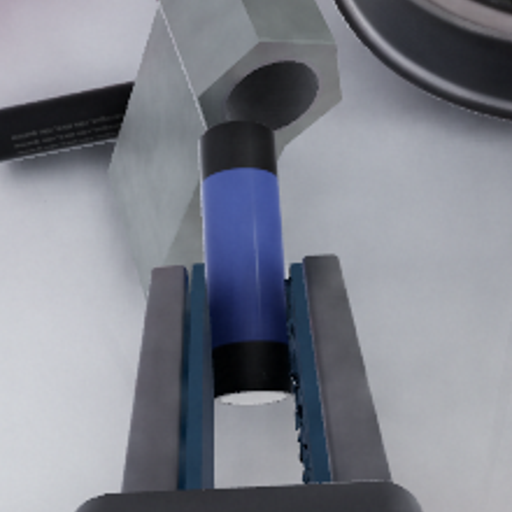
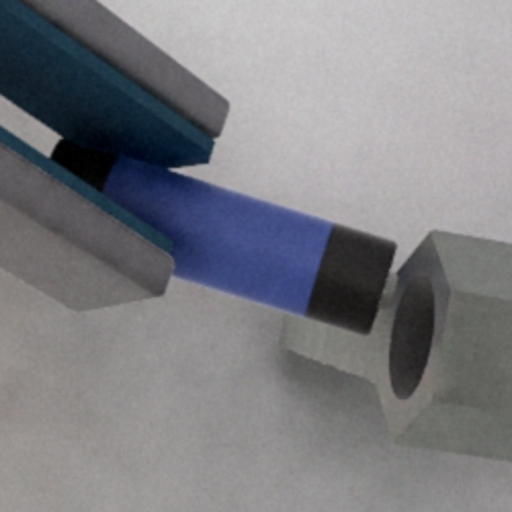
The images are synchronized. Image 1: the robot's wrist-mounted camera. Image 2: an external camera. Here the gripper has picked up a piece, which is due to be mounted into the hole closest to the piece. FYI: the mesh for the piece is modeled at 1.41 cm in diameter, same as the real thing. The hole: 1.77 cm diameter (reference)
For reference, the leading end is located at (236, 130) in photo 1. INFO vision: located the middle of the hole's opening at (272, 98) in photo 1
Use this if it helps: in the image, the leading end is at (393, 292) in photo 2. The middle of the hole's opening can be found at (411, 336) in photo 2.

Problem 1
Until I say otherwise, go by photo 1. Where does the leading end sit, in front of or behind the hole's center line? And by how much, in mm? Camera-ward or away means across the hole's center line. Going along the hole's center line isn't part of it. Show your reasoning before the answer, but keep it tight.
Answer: Photo 1: leading end at (236, 130), hole at (272, 98)
Photo 2: leading end at (393, 292), hole at (411, 336)
Let g be the gap along the axis, d the offset away from photo 1's camera, and s the offset to the right in photo 1
s ≈ -8.2 mm
In photo 1 it looks 2.4 mm out along the axis: 0.76 g + 0.65 d + 0.02 s = 2.4
In photo 2 it looks -5.6 mm across the axis (down is positive): 0.55 d + 0.84 s = -5.6
Solving: g = 1.4 mm, d = 2.3 mm
=> Behind, 2.3 mm
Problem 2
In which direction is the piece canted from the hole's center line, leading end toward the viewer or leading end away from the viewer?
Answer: Toward
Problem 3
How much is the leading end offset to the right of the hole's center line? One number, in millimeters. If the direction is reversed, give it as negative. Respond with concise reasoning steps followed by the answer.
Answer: Leading end at (236, 130), hole at (272, 98)
Gap along the axis ≈ 1.5 mm
Pushed straight in, it lands at (233, 124)
Its miss has a component of 45.4 px to the left
Scale that way ≈ 5.52 px/mm
Offset = 45.4 / 5.52 = 8.2 mm
=> -8.2
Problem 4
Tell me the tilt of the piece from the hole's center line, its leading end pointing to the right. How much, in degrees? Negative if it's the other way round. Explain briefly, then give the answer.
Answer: Leading end at (236, 130)
50 mm back along its center line: (253, 396)
If it were straight, that would be at (327, 359)
The difference has a component of 86.8 px to the left
At about 6.07 px/mm, that's 86.8 / 6.07 = 14.3 mm
Its tail end leans asin(14.3 / 50) = 17° that way, so its leading end points to the right
=> 17
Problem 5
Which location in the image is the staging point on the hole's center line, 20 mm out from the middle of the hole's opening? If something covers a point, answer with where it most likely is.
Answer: (307, 181)
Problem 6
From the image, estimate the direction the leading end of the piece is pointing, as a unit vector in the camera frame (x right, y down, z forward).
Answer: [-0.04, -0.96, 0.26]
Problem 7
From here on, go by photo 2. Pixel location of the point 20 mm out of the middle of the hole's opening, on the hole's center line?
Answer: (273, 313)
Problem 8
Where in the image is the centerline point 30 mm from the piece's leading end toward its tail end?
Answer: (187, 229)
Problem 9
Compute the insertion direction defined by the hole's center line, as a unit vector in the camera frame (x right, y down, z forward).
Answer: [0.92, 0.15, 0.36]
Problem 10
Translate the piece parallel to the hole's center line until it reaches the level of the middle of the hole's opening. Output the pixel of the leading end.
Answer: (403, 294)
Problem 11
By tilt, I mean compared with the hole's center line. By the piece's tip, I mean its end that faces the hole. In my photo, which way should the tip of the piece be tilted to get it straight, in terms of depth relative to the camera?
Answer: Away from the camera
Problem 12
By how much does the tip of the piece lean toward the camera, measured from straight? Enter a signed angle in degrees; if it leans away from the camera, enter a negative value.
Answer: 18°
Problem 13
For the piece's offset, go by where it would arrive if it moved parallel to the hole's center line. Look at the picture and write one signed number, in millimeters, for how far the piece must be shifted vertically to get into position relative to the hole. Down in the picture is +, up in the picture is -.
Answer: +5.6 mm
